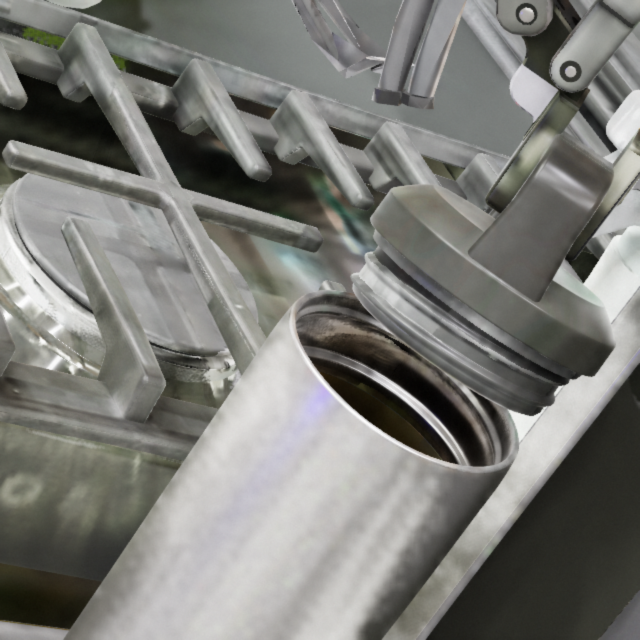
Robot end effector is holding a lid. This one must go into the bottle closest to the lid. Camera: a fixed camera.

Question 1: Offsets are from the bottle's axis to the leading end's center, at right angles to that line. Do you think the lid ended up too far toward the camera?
No

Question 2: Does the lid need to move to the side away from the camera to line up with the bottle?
No

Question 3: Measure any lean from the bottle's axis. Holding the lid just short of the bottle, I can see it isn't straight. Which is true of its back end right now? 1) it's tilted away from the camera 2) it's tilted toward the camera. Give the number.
1

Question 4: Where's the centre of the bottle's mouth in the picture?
(405, 378)

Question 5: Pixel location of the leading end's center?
(441, 353)

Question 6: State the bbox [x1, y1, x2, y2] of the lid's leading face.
[349, 288, 533, 419]

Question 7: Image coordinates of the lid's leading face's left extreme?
(349, 288)

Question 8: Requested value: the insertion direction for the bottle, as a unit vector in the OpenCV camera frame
[-0.51, 0.75, 0.41]

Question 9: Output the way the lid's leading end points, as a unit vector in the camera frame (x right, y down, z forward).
[-0.56, 0.81, 0.15]

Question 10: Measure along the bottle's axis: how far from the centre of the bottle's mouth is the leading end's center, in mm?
9.0 mm

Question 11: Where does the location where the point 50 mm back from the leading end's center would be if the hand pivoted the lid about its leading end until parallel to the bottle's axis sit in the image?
(542, 213)

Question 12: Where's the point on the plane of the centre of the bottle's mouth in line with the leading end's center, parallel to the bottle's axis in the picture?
(424, 377)
